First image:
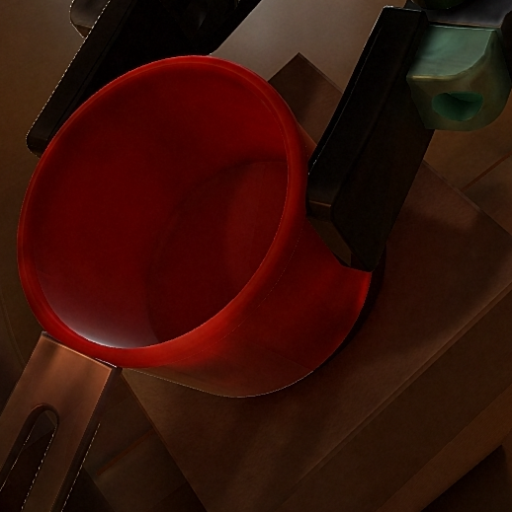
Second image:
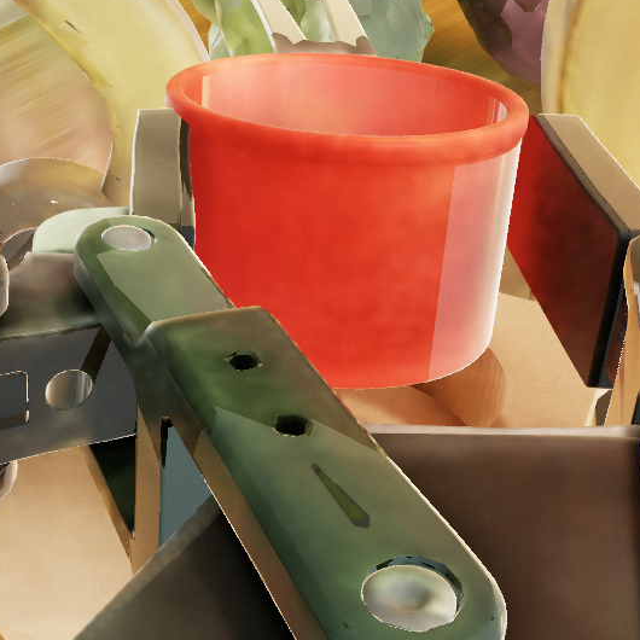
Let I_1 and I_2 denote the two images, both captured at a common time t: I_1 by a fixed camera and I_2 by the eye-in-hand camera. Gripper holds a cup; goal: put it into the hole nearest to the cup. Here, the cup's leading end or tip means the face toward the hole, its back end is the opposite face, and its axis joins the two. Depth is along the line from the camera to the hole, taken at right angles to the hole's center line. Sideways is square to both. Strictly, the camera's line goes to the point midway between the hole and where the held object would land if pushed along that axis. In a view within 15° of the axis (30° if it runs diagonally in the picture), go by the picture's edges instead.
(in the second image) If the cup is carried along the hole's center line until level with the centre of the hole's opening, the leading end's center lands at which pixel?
(322, 350)
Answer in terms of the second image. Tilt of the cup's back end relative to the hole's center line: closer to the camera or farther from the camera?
farther
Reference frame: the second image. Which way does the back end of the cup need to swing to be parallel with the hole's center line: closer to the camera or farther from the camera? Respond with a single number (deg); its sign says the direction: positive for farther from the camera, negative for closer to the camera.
-4.7
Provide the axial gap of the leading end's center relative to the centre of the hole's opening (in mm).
6.2 mm
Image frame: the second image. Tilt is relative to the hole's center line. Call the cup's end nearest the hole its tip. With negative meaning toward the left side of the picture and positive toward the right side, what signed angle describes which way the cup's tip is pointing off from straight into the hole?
+1.9°
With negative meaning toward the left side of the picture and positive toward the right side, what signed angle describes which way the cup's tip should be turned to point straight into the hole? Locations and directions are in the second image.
-1.9°
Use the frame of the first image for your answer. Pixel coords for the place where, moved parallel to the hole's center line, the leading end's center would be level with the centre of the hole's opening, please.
(267, 281)
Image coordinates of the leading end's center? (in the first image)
(253, 269)
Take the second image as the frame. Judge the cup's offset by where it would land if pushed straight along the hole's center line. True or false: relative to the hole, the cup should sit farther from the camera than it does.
False
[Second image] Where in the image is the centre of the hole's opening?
(337, 359)
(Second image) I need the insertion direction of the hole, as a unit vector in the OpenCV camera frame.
[-0.05, 0.92, 0.40]
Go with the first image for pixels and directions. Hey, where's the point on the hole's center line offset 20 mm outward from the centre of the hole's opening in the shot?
(217, 224)
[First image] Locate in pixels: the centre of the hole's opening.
(264, 267)
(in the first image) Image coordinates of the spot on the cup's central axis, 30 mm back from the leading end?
(168, 212)
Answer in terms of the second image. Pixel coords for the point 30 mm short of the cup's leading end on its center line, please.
(341, 126)
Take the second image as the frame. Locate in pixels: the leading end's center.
(326, 315)
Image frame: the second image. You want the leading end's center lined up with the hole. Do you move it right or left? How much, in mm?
right, 2.4 mm
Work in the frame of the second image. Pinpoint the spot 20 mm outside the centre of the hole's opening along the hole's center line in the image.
(351, 242)
